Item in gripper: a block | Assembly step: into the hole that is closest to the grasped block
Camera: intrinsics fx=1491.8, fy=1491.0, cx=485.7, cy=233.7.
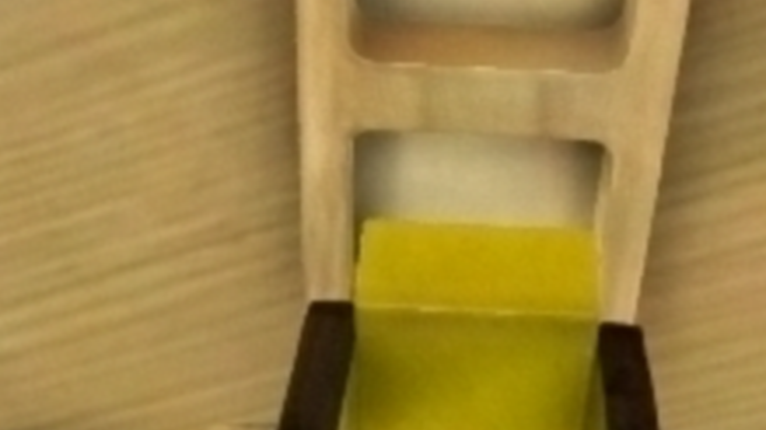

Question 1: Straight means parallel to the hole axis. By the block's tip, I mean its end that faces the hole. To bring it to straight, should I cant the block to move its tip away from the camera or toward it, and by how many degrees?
Tip away from the camera, 5°
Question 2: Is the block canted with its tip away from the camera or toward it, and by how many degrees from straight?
Tip toward the camera, 5°
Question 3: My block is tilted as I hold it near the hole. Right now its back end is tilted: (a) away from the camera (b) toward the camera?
a
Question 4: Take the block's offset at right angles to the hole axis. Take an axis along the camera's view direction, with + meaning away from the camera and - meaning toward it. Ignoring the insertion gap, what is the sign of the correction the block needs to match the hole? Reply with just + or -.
+
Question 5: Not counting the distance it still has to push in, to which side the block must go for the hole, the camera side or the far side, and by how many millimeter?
To the far side, 5.2 mm.
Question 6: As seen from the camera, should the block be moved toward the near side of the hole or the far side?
far
